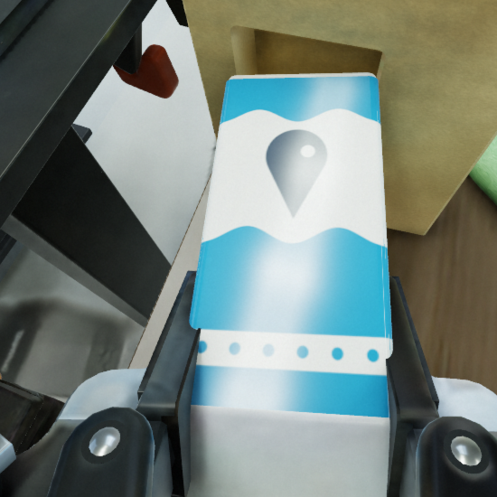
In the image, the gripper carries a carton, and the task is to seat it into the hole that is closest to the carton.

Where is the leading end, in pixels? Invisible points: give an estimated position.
(306,114)

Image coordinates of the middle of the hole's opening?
(304,90)

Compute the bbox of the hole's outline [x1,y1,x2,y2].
[229, 24, 387, 142]

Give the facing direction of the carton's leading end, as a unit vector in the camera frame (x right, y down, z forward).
[0.05, -0.86, 0.50]

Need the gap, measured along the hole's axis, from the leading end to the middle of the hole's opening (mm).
3.6 mm

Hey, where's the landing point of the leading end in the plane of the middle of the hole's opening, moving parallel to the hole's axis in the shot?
(309,105)

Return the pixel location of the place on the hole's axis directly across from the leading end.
(301,100)

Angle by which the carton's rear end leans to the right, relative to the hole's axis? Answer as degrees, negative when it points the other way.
10

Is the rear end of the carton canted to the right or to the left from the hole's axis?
Right

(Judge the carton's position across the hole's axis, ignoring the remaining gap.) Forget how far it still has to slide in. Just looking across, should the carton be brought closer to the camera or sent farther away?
closer

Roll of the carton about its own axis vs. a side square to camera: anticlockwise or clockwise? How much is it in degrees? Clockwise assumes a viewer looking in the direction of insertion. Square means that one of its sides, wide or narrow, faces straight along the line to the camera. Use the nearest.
Anticlockwise, 6°

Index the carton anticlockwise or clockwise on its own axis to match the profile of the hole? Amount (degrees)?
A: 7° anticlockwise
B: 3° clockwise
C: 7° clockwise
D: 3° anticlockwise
C

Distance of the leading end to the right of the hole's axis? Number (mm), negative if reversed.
2.4

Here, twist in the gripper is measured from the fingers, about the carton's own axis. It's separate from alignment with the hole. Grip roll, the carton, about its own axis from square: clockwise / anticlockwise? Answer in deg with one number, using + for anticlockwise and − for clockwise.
6
